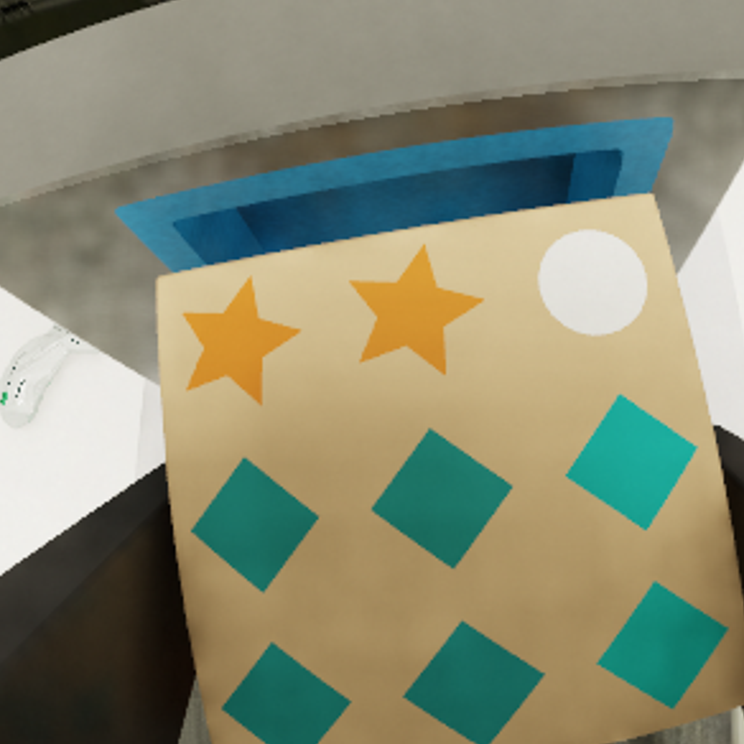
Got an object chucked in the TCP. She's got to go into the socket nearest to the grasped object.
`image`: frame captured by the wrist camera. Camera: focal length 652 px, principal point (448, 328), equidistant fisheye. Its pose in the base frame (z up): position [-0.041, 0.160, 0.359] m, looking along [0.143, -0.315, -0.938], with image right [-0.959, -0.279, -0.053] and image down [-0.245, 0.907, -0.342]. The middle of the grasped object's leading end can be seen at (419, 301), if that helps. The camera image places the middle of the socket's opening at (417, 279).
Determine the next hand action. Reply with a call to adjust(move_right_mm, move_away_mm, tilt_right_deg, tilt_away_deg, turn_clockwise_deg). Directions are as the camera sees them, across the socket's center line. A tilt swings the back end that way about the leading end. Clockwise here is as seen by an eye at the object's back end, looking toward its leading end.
adjust(0.1, 7.3, -1, -5, -1)

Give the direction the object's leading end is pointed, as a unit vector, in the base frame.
[0.42, -0.90, 0.09]

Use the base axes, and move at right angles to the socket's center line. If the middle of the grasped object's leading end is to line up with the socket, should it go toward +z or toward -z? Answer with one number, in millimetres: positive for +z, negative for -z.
-7

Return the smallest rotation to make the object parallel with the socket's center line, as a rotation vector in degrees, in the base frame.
[5, 2, -1]

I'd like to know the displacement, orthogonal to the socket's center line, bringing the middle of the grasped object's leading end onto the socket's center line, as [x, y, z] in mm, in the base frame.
[0.2, 0.1, -7.3]

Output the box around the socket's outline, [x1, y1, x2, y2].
[166, 146, 629, 360]

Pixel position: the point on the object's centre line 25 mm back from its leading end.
(445, 468)

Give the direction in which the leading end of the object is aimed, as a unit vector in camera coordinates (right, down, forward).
[-0.16, -0.95, 0.26]

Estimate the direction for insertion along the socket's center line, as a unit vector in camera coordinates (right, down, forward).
[-0.14, -0.93, 0.35]

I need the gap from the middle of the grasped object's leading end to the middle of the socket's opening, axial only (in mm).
7

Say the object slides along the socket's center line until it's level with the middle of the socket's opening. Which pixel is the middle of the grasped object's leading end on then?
(414, 259)

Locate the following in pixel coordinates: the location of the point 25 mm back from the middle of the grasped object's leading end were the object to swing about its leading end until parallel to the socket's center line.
(442, 467)
